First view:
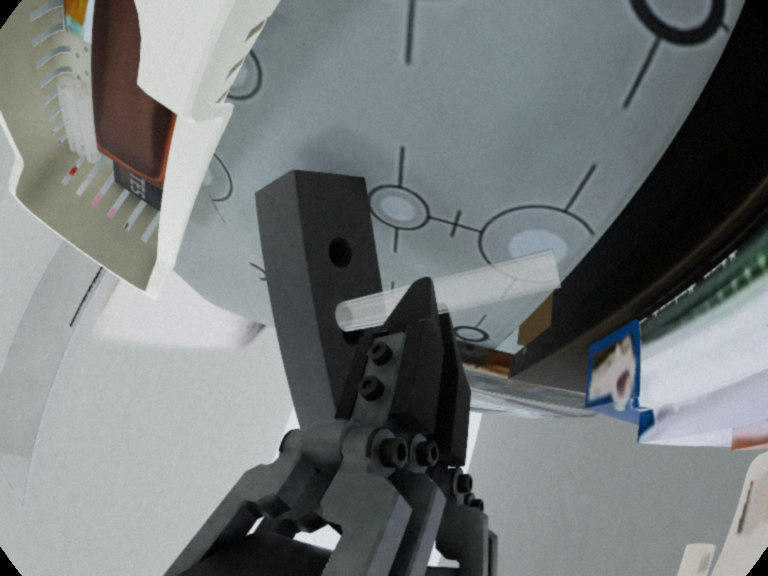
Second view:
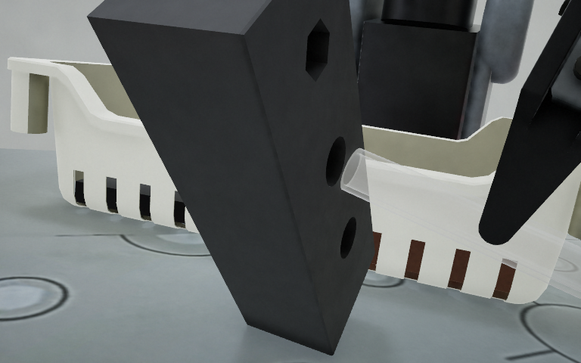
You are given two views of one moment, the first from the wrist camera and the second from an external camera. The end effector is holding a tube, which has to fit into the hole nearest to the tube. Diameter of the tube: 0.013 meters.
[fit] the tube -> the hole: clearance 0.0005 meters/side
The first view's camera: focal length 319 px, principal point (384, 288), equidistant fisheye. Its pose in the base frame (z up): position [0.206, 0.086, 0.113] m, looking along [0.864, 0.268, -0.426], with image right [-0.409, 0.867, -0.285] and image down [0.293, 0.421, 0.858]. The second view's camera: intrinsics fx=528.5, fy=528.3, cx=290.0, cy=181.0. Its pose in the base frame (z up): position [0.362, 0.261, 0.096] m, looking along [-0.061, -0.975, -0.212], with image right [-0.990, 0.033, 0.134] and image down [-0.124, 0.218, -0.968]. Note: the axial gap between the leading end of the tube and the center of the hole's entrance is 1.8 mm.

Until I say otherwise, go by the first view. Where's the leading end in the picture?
(345, 316)
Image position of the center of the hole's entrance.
(353, 330)
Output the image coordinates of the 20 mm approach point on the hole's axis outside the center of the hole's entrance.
(387, 332)
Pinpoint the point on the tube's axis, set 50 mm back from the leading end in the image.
(451, 292)
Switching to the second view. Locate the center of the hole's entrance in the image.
(336, 161)
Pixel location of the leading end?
(351, 169)
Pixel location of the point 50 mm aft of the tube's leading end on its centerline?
(528, 246)
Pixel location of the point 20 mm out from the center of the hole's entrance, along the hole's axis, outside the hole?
(408, 177)
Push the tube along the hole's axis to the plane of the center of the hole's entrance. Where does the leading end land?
(345, 167)
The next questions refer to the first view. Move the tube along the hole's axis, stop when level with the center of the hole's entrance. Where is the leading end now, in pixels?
(342, 316)
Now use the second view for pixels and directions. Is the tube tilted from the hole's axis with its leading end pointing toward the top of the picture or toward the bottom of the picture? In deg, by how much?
Up, 11.1°
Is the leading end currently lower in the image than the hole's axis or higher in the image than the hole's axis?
Lower
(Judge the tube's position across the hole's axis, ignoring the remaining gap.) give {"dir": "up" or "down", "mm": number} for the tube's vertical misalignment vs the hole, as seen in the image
{"dir": "down", "mm": 1}
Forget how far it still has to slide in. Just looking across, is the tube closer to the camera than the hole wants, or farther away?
farther away
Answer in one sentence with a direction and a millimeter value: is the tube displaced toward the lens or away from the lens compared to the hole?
It is displaced 9 mm away from the lens.
